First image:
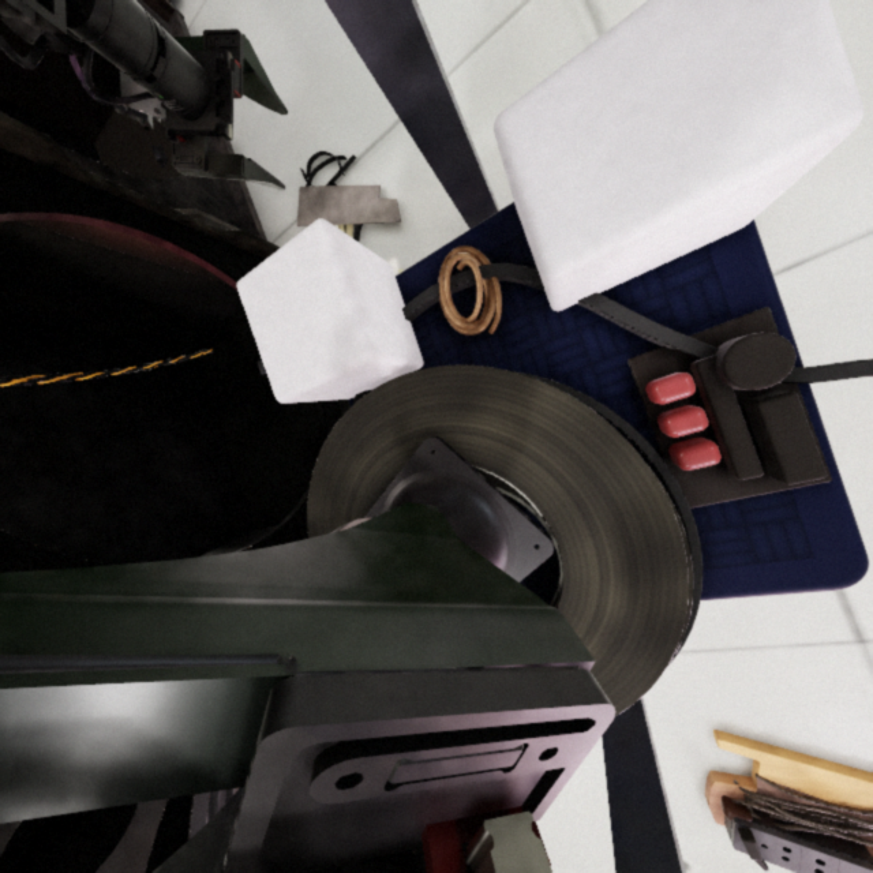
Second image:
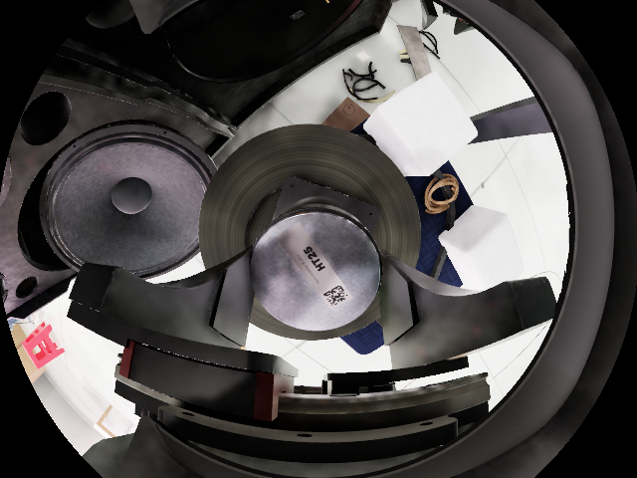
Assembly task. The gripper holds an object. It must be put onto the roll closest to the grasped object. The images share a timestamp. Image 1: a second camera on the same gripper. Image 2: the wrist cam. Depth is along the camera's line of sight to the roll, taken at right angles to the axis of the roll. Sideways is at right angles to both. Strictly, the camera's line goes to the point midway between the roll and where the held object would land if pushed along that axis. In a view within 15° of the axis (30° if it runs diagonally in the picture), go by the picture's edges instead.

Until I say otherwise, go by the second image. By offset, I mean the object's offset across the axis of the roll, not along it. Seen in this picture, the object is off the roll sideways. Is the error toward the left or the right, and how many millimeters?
Toward the right, 10.3 mm
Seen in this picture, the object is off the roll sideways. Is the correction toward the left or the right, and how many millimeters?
Toward the left, 10.3 mm
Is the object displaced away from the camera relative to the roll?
No
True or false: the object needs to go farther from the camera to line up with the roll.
True
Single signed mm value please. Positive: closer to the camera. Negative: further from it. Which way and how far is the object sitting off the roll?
12.3
